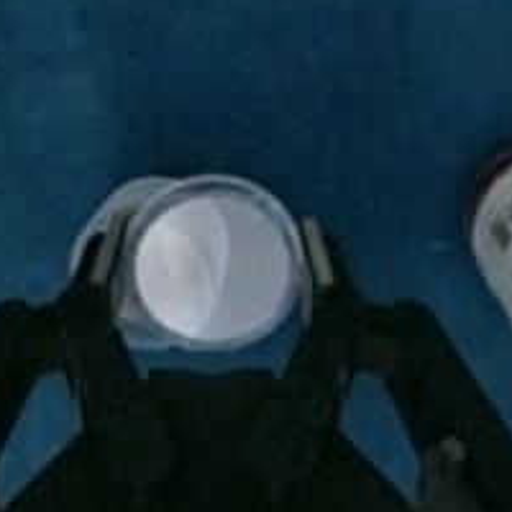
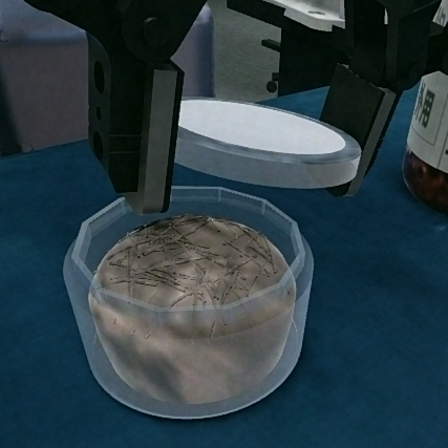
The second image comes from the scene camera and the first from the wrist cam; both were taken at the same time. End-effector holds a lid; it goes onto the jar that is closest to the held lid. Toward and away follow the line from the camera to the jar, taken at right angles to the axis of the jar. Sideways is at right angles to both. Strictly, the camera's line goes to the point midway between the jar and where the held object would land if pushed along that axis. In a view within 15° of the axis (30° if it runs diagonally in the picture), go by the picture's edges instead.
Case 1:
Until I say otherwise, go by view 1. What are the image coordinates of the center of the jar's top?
(139, 287)

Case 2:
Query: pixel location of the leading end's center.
(212, 259)

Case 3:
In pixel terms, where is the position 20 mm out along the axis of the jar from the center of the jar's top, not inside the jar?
(122, 323)

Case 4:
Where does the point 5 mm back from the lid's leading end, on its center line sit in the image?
(212, 266)

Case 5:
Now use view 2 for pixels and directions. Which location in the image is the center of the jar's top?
(194, 238)

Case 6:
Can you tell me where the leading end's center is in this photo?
(254, 148)

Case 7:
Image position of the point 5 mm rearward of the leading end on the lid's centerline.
(256, 131)

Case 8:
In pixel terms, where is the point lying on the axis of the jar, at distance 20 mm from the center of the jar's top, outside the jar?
(190, 163)

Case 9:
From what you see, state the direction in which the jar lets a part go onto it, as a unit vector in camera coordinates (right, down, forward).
[-0.13, 0.77, 0.62]

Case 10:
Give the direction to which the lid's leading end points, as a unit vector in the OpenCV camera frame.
[-0.21, 0.85, 0.49]

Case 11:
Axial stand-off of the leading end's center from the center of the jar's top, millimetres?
9.7 mm

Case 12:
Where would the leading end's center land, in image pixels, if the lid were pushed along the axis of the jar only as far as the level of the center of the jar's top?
(253, 178)

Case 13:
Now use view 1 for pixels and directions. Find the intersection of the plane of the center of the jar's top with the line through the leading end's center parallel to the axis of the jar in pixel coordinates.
(217, 244)

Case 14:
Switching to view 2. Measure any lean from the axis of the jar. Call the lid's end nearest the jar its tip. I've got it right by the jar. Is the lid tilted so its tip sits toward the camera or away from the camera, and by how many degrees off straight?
Tip toward the camera, 8°

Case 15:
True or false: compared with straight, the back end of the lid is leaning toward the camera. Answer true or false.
false

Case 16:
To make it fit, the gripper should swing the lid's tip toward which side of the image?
Right

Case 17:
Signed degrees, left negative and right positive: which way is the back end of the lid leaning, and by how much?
+6°

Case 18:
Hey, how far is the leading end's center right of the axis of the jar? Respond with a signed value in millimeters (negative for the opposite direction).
+15.8

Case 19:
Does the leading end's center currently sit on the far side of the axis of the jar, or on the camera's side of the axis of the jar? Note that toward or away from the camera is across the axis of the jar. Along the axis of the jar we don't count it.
far side
